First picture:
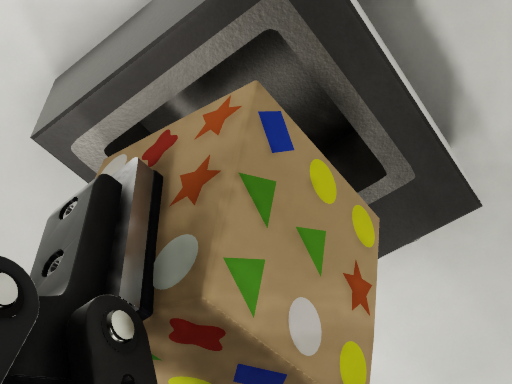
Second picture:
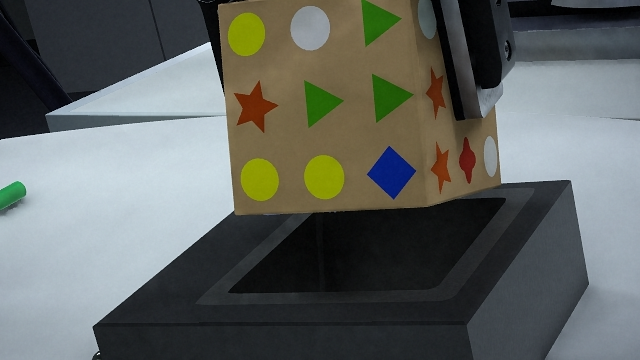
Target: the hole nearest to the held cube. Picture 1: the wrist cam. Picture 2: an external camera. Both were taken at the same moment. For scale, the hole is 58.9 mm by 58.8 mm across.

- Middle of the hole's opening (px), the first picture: (249, 163)
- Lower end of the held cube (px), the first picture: (240, 185)
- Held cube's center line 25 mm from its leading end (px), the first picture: (222, 264)
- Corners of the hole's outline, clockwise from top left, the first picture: (98, 150), (274, 23), (389, 174), (231, 262)
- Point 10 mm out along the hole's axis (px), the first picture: (251, 185)
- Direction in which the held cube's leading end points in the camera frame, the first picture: [0.16, -0.76, 0.63]
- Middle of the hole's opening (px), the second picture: (371, 243)
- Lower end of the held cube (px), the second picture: (373, 203)
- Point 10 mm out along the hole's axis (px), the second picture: (363, 209)
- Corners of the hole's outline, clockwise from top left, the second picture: (224, 293), (320, 206), (510, 196), (434, 290)
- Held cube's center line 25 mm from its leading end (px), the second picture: (364, 108)
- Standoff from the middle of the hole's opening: 10.7 mm
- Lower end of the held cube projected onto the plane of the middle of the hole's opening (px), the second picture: (381, 240)
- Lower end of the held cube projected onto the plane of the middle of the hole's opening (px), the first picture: (239, 161)

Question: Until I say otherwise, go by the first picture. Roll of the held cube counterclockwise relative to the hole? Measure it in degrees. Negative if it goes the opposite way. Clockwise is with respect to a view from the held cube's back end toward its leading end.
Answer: 1

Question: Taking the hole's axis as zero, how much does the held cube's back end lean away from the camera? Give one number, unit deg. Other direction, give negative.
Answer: 10

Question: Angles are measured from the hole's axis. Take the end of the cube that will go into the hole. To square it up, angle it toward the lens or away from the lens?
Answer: Away from the lens

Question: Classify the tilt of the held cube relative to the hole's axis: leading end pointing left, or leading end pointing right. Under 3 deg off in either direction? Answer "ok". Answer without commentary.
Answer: Right

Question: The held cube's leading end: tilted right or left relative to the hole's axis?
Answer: Right

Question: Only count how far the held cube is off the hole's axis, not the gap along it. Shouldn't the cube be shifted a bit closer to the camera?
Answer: No

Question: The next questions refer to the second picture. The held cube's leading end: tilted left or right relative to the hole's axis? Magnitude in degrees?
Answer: 7 deg left
